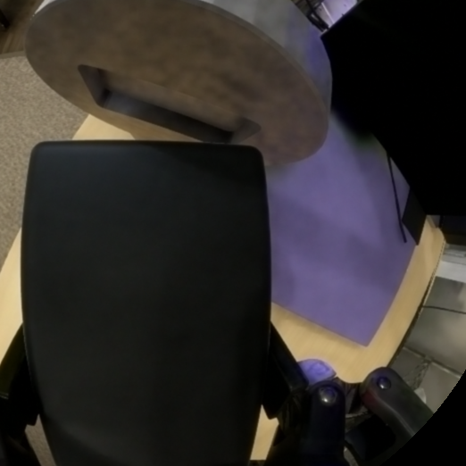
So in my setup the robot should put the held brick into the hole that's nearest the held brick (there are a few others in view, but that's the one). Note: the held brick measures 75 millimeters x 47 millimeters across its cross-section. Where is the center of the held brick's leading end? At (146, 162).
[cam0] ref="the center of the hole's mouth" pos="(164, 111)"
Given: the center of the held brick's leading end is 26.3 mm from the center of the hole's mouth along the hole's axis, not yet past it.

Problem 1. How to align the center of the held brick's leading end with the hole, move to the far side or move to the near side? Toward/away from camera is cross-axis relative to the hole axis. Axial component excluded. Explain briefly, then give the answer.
Leading end at (146, 162), hole at (164, 111)
Gap along the axis ≈ 26.3 mm
Pushed straight in, it lands at (168, 101)
Its miss has a component of 11.1 px to the near side
Scale that way ≈ 0.85 px/mm
Offset = 11.1 / 0.85 = 13.1 mm
Answer: Far side

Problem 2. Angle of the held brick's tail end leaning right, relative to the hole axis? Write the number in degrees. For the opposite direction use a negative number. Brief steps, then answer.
Leading end at (146, 162)
50 mm back along its center line: (146, 297)
If it were straight, that would be at (106, 283)
The difference has a component of 39.4 px right
At about 2.68 px/mm, that's 39.4 / 2.68 = 14.7 mm
Its tail end leans asin(14.7 / 50) = 17° that way, so its leading end points left
Answer: 17

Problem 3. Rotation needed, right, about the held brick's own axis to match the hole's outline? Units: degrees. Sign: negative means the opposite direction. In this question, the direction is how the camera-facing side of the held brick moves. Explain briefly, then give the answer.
Across its leading end, its midline runs from (56, 161) to (237, 165)
Matched to the hole, that would run from (55, 160) to (236, 165)
So it's rolled about 1° left
Answer: 1

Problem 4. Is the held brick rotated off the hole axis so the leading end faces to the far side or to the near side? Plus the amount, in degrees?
13° to the far side

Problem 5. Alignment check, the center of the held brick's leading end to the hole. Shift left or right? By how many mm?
0.1 mm left
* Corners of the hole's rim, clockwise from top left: (74, 62), (266, 127), (226, 150), (97, 106)
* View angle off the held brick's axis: 70°
